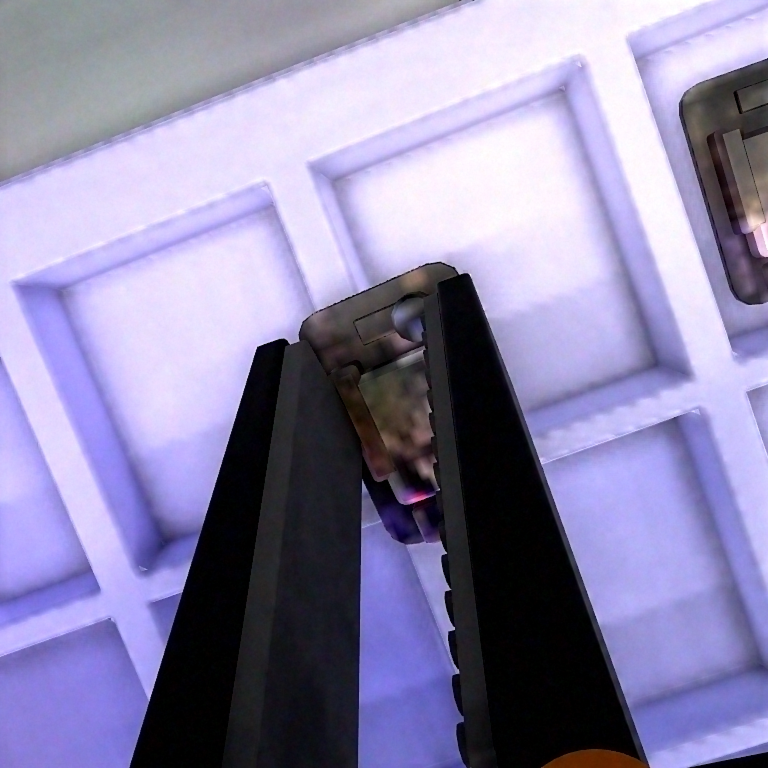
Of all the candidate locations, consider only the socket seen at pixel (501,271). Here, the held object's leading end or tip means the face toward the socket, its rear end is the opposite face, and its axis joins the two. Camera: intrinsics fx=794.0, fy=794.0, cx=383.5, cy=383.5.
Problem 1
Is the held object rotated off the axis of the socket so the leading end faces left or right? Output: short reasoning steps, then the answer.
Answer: Leading end at [423, 407]
10 mm back along its center line: [417, 427]
If it were straight, that would be at [422, 418]
The difference has a component of 4.9 px left
At about 7.16 px/mm, that's 4.9 / 7.16 = 0.7 mm
Its rear end leans asin(0.7 / 10) = 4° that way, so its leading end points right
So: right
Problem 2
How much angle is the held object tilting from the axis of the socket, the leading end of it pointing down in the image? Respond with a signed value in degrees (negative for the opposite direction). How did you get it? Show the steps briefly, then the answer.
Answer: Leading end at [423, 407]
10 mm back along its center line: [417, 427]
If it were straight, that would be at [422, 418]
The difference has a component of 8.5 px down in the image
At about 7.06 px/mm, that's 8.5 / 7.06 = 1.2 mm
Its rear end leans asin(1.2 / 10) = 7° that way, so its leading end points up in the image
So: -7
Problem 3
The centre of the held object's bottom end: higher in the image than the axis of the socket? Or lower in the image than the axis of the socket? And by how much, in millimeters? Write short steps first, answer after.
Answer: Leading end at [423, 407], socket at [501, 271]
Gap along the axis ≈ 13.0 mm
Pushed straight in, it lands at [423, 396]
Its miss has a component of 124.7 px down in the image
Scale that way ≈ 6.02 px/mm
Offset = 124.7 / 6.02 = 20.7 mm
So: lower, 20.7 mm
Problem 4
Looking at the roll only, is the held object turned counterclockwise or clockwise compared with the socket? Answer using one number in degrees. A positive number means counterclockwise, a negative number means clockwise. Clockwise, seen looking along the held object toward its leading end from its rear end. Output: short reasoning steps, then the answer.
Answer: Across its leading end, its midline runs from [345, 438] to [504, 375]
Matched to the socket, that would run from [344, 435] to [505, 379]
So it's rolled about 3° counterclockwise
So: +3
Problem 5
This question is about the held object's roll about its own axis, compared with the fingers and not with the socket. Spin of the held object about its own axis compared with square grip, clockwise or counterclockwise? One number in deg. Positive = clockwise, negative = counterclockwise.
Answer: -4
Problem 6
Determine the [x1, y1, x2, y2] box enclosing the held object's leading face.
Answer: [291, 251, 553, 548]
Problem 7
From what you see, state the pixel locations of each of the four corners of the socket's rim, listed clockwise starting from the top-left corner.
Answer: [306, 163], [583, 51], [694, 378], [425, 475]
